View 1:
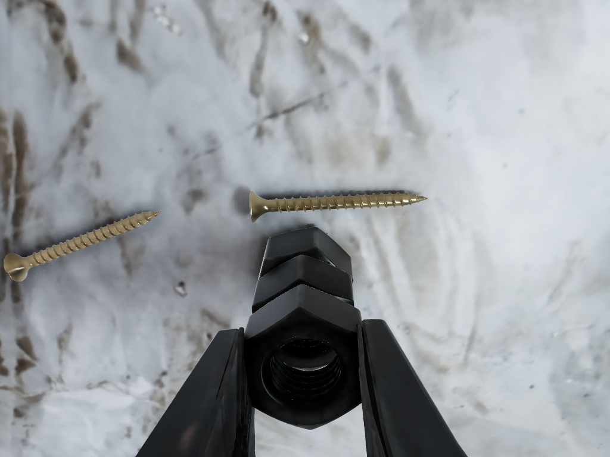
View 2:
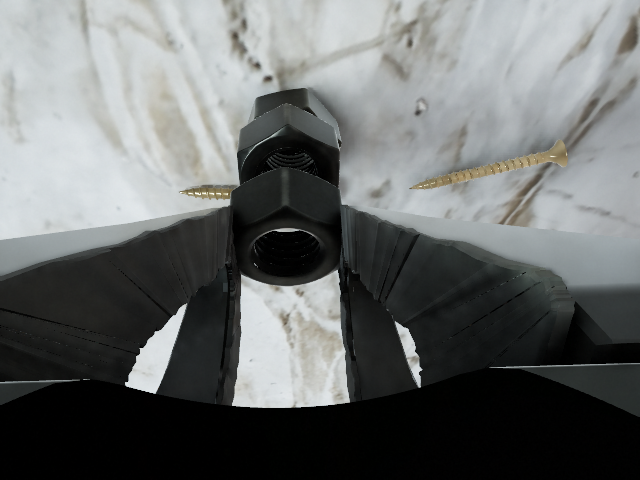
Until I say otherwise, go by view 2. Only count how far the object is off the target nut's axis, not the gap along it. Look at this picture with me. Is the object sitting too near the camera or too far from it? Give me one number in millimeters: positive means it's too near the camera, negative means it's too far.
-2.6 mm
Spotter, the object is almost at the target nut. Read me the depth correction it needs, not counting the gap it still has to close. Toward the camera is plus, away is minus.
+2.6 mm
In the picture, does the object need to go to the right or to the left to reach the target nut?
It needs to go to the right.
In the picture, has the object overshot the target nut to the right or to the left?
It has overshot to the left.
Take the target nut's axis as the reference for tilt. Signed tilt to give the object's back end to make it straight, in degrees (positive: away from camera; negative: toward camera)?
-10°
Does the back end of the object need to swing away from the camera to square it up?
No
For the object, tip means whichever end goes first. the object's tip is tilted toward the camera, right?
yes
